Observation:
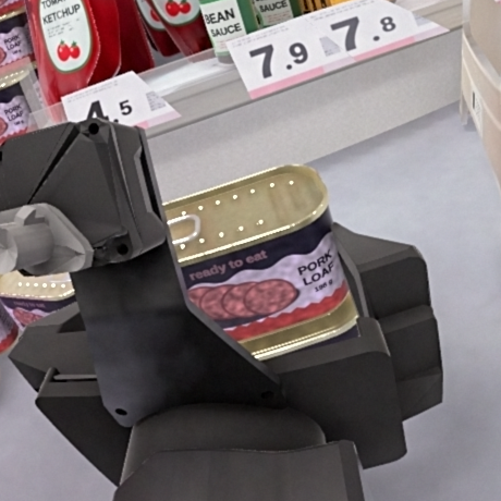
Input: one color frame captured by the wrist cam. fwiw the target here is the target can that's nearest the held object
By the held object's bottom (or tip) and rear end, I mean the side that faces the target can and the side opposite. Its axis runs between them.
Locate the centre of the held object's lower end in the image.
[256, 303]
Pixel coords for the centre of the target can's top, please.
[265, 311]
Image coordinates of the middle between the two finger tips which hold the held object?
[236, 259]
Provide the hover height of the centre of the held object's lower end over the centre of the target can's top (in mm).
2 mm
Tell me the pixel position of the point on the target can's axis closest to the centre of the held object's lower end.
[264, 309]
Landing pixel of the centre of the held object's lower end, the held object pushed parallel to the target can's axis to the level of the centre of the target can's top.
[257, 306]
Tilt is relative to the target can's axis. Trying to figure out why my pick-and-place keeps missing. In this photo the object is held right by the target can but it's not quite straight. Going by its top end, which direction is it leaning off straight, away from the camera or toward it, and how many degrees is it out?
Away from the camera, 2°
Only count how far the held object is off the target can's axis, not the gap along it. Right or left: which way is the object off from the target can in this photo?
It's off to the left.
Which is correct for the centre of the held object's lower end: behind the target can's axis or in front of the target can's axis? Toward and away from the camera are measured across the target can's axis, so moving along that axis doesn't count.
behind
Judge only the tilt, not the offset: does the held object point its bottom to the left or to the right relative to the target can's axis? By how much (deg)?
right, 1°
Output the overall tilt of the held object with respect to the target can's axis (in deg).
2°
